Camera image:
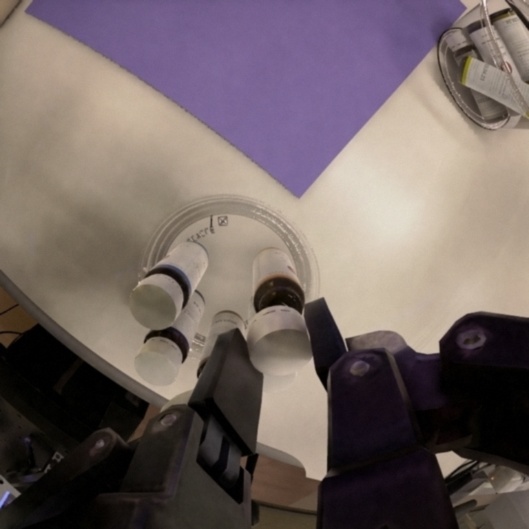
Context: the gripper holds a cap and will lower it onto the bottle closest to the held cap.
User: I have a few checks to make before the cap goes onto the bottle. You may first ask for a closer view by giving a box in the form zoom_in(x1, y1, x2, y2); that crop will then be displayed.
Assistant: zoom_in(200, 260, 330, 390)
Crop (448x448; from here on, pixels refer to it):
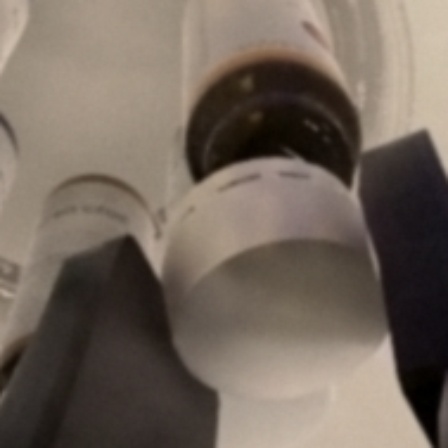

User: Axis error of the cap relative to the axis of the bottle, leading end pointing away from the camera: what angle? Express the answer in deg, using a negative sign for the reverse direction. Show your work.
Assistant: If it were straight, the cap would be seen about 31° from end-on
It's seen about 39° from end-on
Its back end leans 39 - 31 = 8° farther from the camera, so its leading end points closer to the camera
Answer: -8

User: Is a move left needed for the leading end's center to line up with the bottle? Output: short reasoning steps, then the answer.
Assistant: Leading end at (263, 239), bottle at (280, 178)
Gap along the axis ≈ 18.4 mm
Pushed straight on, it lands at (252, 163)
Its miss has a component of 25.5 px left
Scale that way ≈ 8.18 px/mm
Offset = 25.5 / 8.18 = 3.1 mm
Answer: no

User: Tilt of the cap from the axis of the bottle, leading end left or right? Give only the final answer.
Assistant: left

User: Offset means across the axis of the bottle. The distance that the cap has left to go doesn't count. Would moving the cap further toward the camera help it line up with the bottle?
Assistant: No

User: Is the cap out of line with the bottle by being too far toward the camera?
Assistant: Yes

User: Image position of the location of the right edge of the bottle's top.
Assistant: (353, 164)

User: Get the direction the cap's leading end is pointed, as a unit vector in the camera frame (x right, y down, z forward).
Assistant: [-0.13, -0.42, 0.90]

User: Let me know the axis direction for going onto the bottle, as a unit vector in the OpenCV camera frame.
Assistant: [-0.04, -0.29, 0.96]

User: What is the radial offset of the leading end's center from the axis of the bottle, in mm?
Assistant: 4.1
